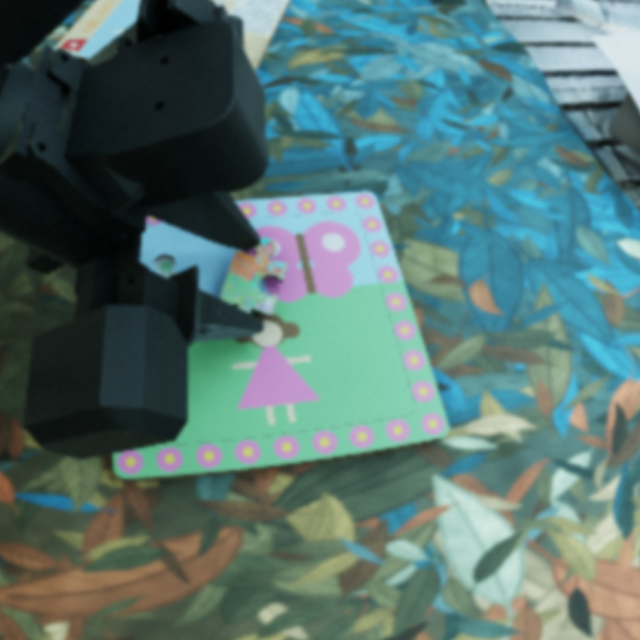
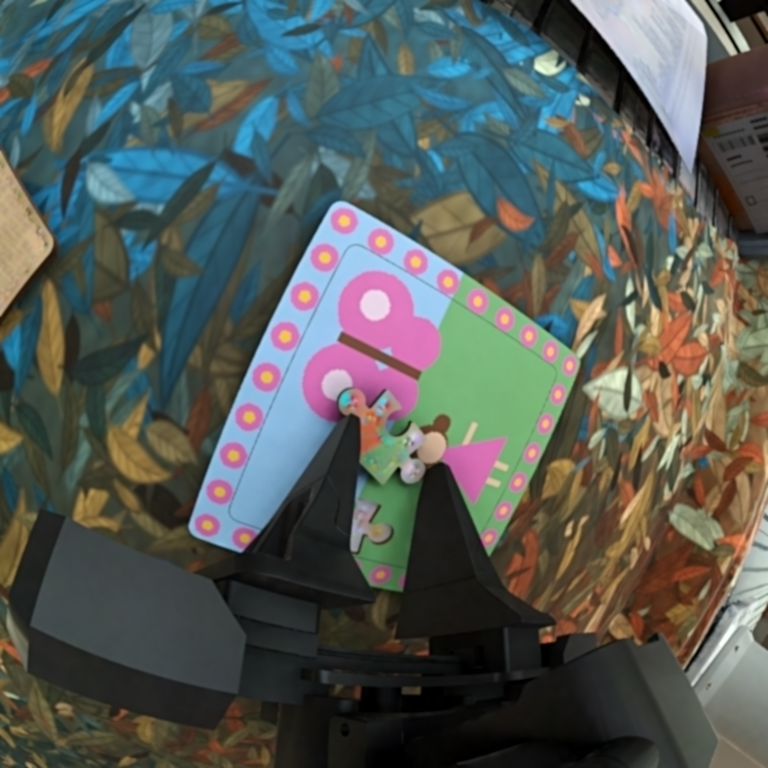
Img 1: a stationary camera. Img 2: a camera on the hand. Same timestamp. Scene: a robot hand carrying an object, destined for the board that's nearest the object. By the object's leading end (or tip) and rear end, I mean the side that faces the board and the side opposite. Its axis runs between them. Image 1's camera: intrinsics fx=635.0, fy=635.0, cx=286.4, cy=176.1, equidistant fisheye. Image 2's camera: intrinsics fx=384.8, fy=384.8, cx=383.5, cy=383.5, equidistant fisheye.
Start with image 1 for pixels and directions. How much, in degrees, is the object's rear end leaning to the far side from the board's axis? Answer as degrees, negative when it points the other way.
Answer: -6
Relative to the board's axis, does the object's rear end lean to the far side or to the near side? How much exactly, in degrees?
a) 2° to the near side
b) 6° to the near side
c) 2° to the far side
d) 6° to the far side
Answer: b
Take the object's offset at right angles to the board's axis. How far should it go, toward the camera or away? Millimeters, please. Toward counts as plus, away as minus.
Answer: +14.7 mm
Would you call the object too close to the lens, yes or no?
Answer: No
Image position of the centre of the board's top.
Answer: (263, 316)
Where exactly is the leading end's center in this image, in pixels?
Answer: (253, 284)
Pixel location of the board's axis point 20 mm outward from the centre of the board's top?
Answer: (266, 294)
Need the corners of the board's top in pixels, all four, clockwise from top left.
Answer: (109, 209), (374, 190), (452, 436), (113, 480)
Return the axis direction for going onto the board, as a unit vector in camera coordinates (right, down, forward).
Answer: [-0.08, 0.68, 0.73]
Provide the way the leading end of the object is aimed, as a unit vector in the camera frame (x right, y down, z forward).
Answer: [-0.07, 0.60, 0.80]
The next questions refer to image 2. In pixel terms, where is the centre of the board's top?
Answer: (413, 440)
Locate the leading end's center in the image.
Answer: (382, 437)
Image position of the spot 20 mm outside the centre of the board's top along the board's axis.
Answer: (434, 455)
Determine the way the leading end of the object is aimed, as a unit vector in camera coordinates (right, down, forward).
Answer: [-0.40, -0.21, 0.89]
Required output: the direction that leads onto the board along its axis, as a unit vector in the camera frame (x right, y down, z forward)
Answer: [-0.32, -0.15, 0.94]
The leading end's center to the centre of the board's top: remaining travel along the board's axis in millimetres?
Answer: 4.5 mm
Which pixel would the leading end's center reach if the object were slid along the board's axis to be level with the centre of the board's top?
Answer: (379, 434)
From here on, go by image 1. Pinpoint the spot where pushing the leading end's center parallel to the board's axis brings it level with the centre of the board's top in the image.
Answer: (252, 289)
